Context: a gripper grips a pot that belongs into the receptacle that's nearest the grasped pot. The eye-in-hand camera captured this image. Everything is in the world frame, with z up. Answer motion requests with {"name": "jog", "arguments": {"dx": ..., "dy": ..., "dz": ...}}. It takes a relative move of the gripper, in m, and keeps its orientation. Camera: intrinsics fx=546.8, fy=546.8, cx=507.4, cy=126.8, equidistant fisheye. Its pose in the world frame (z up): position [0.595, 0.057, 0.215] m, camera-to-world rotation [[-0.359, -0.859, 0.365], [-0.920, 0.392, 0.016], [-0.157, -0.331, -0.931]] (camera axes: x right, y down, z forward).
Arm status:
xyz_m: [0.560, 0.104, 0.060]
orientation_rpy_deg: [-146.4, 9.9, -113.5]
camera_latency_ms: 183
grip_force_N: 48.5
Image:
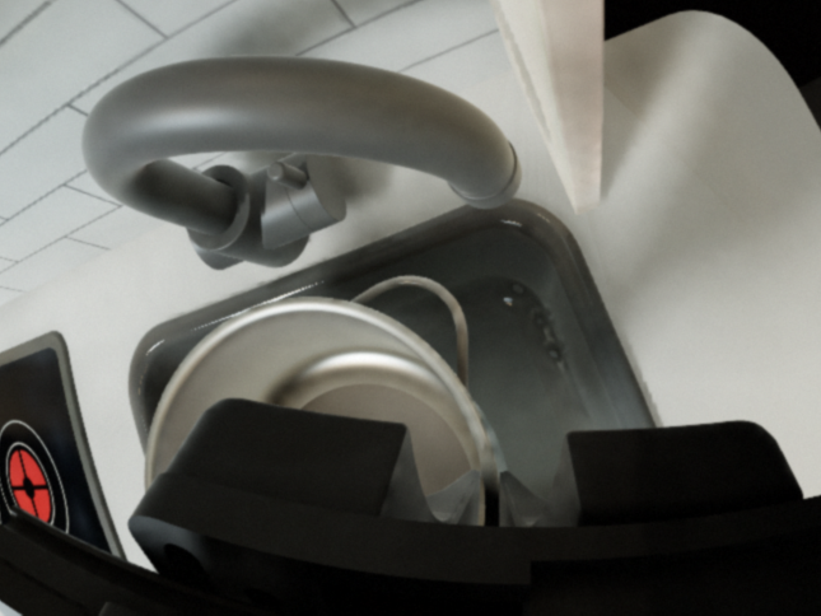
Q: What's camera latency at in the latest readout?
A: 183 ms

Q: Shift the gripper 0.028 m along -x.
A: {"name": "jog", "arguments": {"dx": -0.028, "dy": 0.000, "dz": 0.000}}
